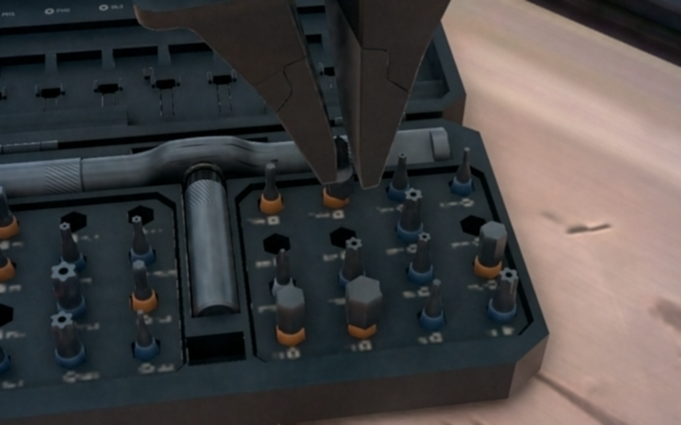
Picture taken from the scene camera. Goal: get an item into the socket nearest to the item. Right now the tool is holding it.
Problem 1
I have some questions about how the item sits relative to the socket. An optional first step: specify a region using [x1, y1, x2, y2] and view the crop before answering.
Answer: [190, 30, 430, 270]
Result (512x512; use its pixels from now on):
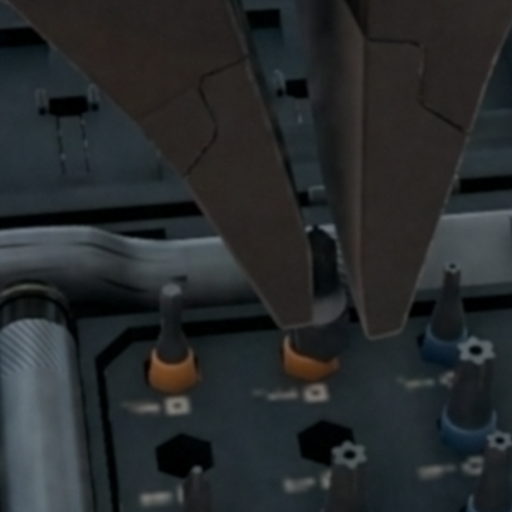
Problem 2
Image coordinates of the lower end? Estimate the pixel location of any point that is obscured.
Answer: [321, 340]
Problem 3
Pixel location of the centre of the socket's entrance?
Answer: [327, 443]
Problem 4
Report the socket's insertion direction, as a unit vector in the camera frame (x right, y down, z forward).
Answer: [-0.02, 0.69, 0.72]
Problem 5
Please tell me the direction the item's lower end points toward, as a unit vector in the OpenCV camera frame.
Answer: [0.03, 0.46, 0.89]
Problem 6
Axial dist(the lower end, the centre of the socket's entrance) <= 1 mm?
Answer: No
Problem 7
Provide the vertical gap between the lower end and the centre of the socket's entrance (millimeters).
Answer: 15 mm
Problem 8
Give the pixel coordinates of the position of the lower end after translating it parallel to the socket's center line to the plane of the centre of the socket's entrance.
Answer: [319, 425]
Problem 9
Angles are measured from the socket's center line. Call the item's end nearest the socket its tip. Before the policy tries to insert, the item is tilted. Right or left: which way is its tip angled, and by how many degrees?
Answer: Right, 2 degrees
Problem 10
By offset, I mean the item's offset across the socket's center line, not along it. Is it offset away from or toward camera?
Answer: Away
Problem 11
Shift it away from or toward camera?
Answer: Toward
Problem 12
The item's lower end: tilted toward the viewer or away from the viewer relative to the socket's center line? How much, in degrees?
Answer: Away, 16 degrees
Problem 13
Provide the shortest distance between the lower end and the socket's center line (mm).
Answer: 3 mm
